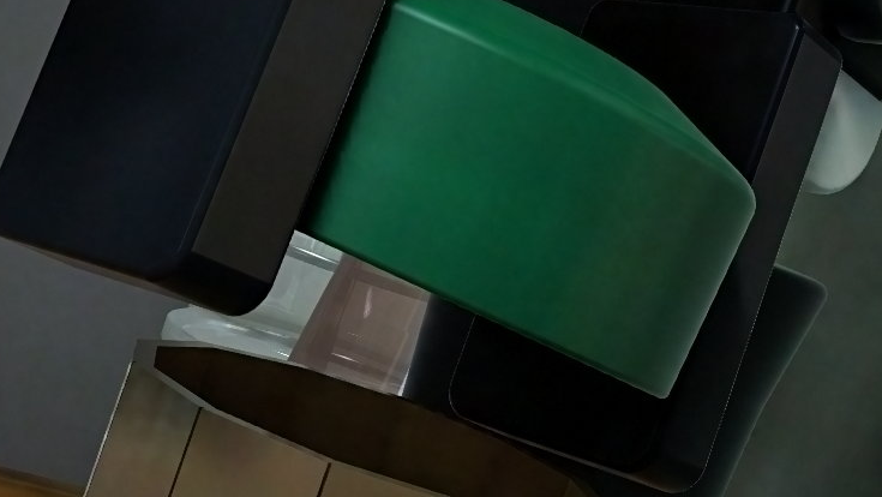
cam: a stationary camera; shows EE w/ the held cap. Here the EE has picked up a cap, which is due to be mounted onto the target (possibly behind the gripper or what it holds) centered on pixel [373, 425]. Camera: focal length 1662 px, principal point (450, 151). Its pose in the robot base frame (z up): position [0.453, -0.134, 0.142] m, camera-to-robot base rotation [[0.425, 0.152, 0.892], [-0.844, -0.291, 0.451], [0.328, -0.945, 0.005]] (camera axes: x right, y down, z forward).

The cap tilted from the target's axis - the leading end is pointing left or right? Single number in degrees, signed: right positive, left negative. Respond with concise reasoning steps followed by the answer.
Leading end at (397, 276)
10 mm back along its center line: (457, 147)
If it were straight, that would be at (444, 141)
The difference has a component of 14.1 px right
At about 14.28 px/mm, that's 14.1 / 14.28 = 1.0 mm
Its top leans asin(1.0 / 10) = 6° that way, so its leading end points left
So: -6
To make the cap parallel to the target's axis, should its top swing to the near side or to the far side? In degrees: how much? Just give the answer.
4° to the near side
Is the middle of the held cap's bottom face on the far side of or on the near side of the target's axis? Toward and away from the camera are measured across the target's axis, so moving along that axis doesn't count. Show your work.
Leading end at (397, 276), target at (373, 425)
Gap along the axis ≈ 10.2 mm
Pushed straight on, it lands at (349, 414)
Its miss has a component of 2.0 px to the far side
Scale that way ≈ 2.38 px/mm
Offset = 2.0 / 2.38 = 0.8 mm
So: Far side
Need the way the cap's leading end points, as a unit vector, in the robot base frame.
[-0.11, 0.05, -0.99]
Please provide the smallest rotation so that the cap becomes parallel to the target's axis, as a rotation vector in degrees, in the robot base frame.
[-3, -6, 0]
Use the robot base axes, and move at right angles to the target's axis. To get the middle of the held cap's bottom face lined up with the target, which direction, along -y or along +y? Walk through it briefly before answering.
Move right ≈ 1.8 mm, along [0.45, -0.89, 0.00]
Move to the far side ≈ -0.9 mm, along [0.89, 0.45, 0.00]
y: 1.8 × -0.89 + -0.9 × 0.45 = -2.0 mm
So: -y
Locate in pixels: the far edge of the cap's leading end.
(397, 276)
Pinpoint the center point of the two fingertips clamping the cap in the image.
(359, 391)
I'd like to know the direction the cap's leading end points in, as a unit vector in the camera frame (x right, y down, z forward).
[-0.42, 0.90, -0.08]
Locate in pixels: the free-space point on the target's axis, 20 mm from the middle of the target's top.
(468, 152)
